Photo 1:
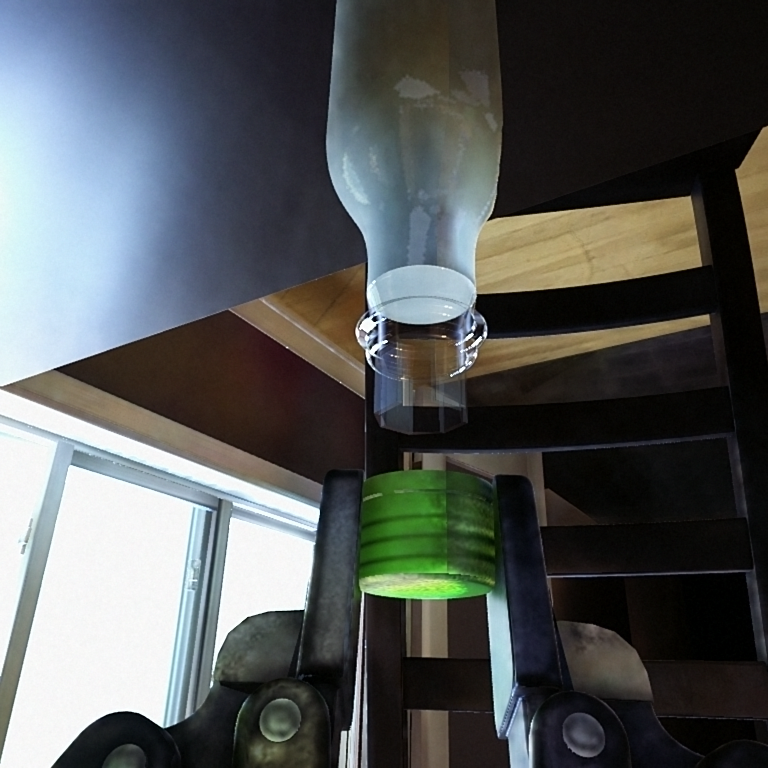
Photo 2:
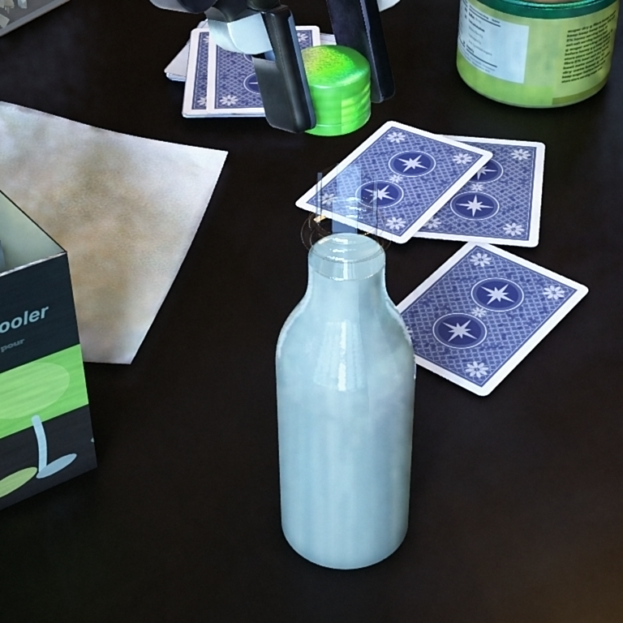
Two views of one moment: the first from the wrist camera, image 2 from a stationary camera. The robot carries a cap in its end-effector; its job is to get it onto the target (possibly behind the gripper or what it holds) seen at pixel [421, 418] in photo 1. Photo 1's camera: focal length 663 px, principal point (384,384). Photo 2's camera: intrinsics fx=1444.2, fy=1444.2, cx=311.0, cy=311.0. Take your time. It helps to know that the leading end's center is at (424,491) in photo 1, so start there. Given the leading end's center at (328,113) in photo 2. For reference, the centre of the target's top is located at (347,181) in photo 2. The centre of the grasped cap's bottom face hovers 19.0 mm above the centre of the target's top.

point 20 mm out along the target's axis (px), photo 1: (422,511)
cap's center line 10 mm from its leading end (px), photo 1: (425,545)
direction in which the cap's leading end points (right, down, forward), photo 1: [0.02, -0.90, 0.43]
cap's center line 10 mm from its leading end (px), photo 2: (328,85)
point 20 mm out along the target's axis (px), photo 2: (347,128)
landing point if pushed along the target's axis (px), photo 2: (329,163)
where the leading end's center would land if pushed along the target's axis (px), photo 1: (424,397)
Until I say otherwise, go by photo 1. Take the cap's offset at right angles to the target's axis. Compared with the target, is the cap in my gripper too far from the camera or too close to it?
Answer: It's too close to the camera.
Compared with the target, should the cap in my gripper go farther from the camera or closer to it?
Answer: It should go farther from the camera.
